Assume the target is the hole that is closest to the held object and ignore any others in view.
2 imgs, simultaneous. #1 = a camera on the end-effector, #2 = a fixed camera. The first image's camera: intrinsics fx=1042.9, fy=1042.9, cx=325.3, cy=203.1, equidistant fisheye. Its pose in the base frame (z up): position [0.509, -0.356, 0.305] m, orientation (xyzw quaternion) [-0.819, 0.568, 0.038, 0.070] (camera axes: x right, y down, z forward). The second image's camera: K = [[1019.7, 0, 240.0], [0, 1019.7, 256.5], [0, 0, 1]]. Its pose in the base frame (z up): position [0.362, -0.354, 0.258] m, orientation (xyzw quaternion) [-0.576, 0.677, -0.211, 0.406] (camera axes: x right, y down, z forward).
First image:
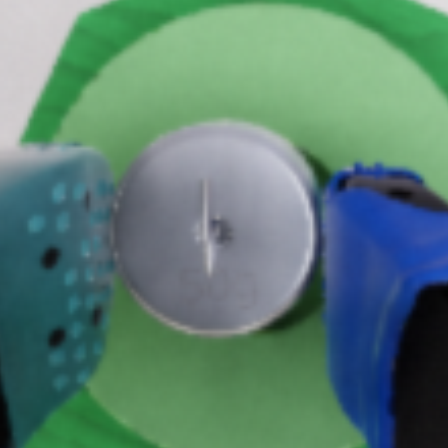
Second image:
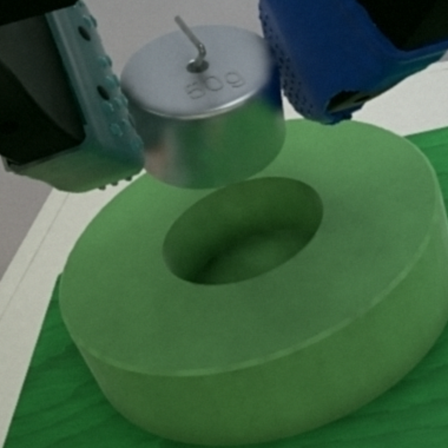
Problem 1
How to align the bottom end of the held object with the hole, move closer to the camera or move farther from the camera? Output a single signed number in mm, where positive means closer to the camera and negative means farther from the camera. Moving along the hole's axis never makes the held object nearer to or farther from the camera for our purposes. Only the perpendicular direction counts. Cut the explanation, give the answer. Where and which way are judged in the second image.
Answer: 1
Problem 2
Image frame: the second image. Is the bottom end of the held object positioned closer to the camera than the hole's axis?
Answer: No
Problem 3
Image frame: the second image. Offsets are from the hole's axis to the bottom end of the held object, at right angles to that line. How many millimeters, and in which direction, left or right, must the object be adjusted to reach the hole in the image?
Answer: 1 mm, left
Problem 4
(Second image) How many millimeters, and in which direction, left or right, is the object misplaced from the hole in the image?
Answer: 1 mm, right
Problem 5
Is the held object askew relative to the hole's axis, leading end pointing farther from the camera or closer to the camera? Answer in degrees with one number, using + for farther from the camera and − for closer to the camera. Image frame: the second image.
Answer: 9
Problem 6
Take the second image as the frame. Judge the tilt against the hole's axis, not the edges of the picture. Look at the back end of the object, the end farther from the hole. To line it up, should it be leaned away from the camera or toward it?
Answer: Away
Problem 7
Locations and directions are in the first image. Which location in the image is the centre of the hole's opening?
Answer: (249, 233)
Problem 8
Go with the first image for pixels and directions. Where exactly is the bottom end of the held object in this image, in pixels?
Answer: (227, 217)
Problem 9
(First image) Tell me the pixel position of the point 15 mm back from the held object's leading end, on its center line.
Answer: (212, 233)
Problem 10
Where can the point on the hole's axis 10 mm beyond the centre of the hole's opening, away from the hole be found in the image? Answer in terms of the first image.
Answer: (233, 230)
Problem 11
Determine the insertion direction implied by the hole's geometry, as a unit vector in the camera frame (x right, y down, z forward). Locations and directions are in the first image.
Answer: [0.14, 0.07, 0.99]
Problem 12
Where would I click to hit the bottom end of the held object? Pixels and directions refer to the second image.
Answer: (211, 142)
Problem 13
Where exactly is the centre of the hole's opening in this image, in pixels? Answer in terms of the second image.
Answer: (241, 227)
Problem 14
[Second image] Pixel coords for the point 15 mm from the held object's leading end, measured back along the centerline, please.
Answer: (197, 65)
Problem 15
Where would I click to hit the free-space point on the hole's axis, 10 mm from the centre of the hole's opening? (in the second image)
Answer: (223, 181)
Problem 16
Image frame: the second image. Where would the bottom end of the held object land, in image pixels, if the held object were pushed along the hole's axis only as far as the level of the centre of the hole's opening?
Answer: (243, 222)
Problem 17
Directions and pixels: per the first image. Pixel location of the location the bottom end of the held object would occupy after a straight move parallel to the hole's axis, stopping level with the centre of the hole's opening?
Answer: (254, 224)
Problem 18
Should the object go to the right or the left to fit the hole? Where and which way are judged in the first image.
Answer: It should go to the left.
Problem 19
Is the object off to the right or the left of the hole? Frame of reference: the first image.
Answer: It's off to the right.
